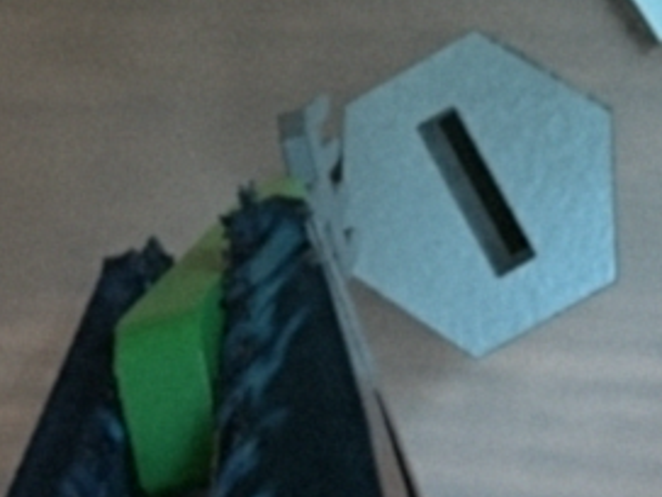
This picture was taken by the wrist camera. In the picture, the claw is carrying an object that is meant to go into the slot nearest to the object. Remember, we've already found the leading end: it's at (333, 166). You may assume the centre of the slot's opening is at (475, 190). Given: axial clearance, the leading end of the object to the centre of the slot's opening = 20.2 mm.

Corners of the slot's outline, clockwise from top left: (414, 126), (453, 103), (538, 256), (497, 280)
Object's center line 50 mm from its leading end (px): (291, 231)
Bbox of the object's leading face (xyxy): [304, 93, 363, 241]
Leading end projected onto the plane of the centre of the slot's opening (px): (358, 158)
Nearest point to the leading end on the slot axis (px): (461, 201)
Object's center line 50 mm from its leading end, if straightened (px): (244, 195)

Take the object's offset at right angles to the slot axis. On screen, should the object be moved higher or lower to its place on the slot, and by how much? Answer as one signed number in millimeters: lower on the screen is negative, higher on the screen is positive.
-4.5 mm

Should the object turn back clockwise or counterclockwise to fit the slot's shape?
counterclockwise

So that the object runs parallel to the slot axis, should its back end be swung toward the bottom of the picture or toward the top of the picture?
Up

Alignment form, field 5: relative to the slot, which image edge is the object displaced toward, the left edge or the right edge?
Left edge

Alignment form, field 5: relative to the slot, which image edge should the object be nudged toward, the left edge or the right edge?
Right edge

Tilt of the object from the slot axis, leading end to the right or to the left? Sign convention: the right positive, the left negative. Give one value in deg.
-6

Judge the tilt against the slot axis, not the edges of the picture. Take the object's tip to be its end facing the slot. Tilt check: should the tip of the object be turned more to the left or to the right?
right
